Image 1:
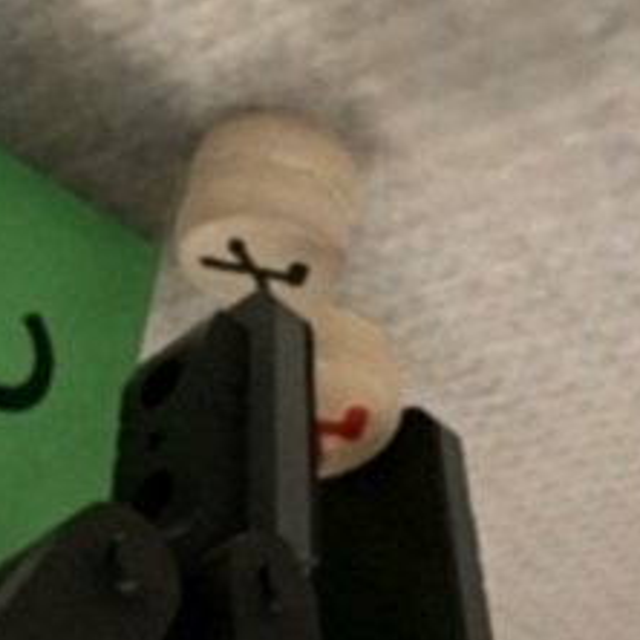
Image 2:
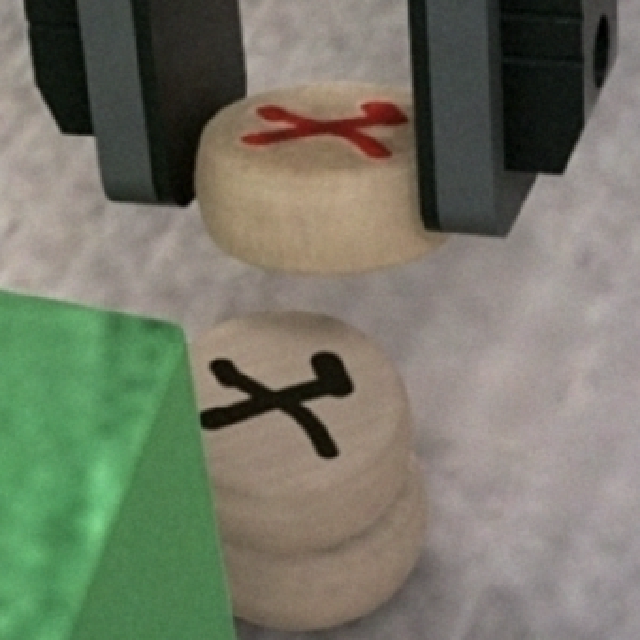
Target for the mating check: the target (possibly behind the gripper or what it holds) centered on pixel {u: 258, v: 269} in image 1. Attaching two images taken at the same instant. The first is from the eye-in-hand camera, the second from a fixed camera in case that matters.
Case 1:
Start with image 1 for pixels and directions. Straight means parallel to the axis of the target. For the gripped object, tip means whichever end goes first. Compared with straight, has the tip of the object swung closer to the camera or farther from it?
farther

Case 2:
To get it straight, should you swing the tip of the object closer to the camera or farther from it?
closer

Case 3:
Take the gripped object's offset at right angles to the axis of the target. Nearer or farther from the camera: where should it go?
farther

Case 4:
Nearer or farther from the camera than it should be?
nearer

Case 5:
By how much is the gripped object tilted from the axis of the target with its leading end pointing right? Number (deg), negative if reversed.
-9

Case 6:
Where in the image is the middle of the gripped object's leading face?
[303, 367]

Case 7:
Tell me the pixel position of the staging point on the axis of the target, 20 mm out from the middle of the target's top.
[241, 394]

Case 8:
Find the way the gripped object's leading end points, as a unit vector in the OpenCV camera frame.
[-0.07, -0.71, 0.70]

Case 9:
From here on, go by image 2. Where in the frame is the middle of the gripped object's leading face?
[333, 226]

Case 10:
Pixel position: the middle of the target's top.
[278, 393]

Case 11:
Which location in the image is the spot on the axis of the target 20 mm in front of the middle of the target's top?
[265, 242]

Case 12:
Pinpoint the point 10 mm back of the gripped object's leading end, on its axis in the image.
[329, 125]

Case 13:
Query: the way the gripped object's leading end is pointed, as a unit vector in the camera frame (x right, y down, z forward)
[0.08, 0.93, 0.36]

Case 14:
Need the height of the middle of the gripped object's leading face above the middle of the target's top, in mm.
16

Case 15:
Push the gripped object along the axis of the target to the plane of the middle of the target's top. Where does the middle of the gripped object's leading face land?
[342, 347]

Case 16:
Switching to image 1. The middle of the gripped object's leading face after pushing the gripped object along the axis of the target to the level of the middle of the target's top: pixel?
[315, 266]

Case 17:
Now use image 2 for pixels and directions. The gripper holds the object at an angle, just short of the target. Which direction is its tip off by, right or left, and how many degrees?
Left, 2 degrees

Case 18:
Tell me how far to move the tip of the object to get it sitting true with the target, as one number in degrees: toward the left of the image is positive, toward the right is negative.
-2°
